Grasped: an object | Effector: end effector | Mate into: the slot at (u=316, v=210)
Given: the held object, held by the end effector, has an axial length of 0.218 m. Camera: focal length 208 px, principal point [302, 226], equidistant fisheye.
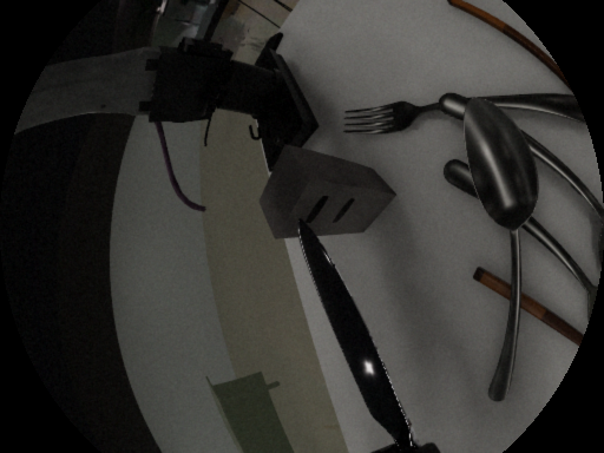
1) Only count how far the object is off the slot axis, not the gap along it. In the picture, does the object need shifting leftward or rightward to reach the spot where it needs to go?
It needs shifting rightward.

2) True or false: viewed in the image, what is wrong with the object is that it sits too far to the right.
False

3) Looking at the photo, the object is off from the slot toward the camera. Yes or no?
Yes

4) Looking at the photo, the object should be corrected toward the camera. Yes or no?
No

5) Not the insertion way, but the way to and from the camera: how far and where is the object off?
8 mm too close to the camera

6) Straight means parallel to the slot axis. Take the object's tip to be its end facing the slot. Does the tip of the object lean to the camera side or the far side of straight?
It leans to the far side, by 4°.

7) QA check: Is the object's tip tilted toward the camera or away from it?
The tip is tilted 4° away from the camera.

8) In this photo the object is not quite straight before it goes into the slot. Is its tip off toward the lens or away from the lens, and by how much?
Away from the lens, 4°

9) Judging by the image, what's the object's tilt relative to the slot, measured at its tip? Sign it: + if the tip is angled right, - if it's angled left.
3°

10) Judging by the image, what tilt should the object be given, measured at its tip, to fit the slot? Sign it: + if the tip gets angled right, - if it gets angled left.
-3°

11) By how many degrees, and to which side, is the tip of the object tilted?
3° to the right
